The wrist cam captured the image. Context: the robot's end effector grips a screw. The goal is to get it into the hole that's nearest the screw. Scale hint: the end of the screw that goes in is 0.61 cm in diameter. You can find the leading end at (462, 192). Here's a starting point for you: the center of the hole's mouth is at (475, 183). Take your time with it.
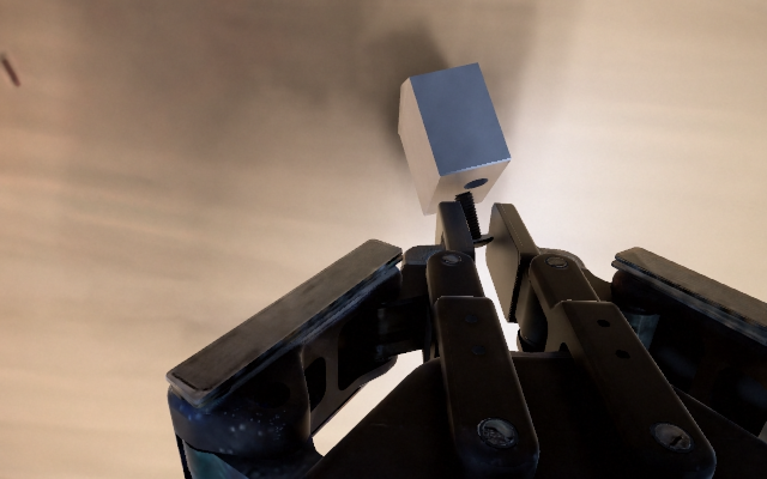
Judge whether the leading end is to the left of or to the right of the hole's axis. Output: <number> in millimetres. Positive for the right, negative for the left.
-5
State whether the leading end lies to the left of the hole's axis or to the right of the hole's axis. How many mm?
5 mm left
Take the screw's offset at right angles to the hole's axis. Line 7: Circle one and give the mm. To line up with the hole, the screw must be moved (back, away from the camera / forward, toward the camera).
Back, away from the camera, 5 mm
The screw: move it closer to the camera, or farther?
Farther
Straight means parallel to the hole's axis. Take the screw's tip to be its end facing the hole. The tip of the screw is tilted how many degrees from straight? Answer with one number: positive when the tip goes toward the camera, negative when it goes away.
+18°
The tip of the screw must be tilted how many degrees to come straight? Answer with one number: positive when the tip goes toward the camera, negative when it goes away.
-18°
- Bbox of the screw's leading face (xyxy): [453, 190, 472, 195]
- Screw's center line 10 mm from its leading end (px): (469, 222)
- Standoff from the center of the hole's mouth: 3 mm
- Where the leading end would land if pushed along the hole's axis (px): (459, 184)
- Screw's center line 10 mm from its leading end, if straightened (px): (471, 221)
